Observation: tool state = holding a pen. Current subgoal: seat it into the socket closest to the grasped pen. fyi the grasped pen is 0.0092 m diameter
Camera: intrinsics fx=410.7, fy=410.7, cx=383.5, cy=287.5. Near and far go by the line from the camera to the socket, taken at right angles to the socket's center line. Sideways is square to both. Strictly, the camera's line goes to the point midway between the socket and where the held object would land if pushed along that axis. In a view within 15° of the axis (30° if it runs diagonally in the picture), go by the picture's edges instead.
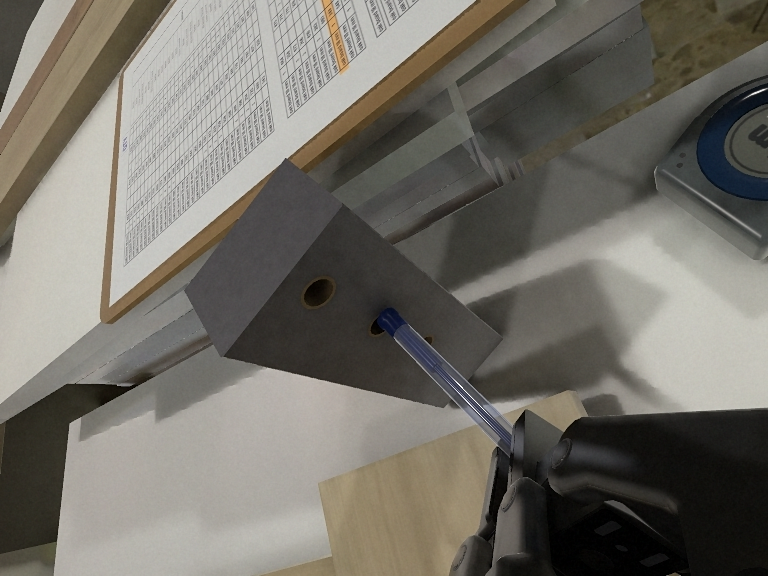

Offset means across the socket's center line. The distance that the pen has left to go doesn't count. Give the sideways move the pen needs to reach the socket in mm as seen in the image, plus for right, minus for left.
-3.5 mm

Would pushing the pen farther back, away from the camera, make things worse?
No

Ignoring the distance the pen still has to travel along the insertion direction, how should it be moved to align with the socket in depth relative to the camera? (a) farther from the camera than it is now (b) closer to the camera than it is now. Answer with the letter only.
a

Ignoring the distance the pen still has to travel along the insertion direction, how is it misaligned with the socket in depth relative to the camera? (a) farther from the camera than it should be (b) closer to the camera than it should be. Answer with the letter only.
b
